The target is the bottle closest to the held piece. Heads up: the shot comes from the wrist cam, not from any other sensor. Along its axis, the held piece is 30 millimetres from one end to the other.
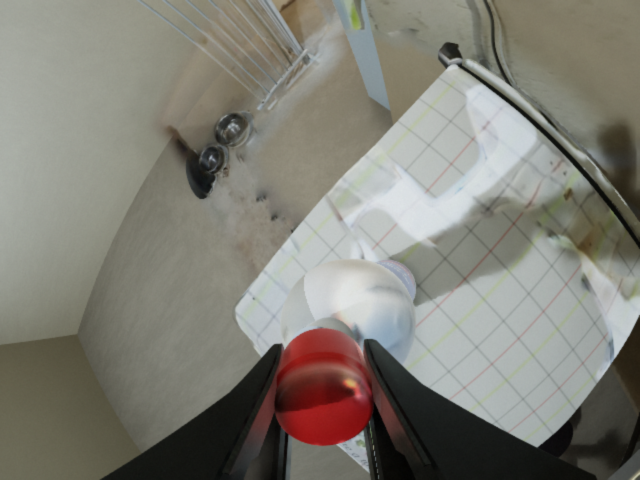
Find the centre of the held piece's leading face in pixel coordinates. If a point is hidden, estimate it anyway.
(322, 364)
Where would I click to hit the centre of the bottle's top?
(316, 354)
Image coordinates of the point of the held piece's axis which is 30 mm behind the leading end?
(324, 414)
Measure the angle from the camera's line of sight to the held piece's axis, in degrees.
26°
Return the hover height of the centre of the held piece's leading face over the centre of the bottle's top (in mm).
9 mm
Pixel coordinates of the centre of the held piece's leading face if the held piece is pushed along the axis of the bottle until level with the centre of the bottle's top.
(330, 356)
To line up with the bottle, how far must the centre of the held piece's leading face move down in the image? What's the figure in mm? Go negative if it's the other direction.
0
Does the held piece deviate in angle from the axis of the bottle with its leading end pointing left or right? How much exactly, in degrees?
left, 20°
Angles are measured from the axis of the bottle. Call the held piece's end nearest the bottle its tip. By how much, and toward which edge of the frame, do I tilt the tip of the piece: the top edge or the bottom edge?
4° toward the bottom edge
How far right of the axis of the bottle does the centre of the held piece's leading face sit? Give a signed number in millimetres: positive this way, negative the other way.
6
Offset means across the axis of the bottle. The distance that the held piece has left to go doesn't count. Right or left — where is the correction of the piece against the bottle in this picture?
Left
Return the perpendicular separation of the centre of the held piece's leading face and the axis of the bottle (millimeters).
6 mm
